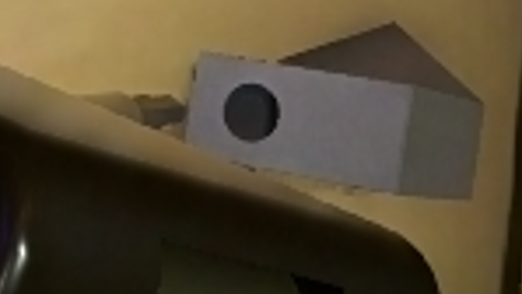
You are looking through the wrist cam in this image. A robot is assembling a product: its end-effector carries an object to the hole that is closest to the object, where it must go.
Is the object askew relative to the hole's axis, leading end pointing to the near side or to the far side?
near side
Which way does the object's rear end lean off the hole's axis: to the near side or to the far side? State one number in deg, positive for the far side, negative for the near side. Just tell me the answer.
+3.6
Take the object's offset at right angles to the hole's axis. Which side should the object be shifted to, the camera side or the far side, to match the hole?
The camera side, 7.5 mm.
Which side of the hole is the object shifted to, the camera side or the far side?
The far side, 7.5 mm.
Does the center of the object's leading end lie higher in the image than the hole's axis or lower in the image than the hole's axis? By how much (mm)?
1.4 mm lower
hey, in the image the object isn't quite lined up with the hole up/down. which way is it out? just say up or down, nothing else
down
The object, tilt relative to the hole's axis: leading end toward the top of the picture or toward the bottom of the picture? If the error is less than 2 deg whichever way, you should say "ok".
up
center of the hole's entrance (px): (251, 112)
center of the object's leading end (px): (182, 109)
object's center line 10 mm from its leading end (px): (153, 114)
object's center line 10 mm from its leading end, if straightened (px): (158, 105)
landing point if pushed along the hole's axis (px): (208, 113)
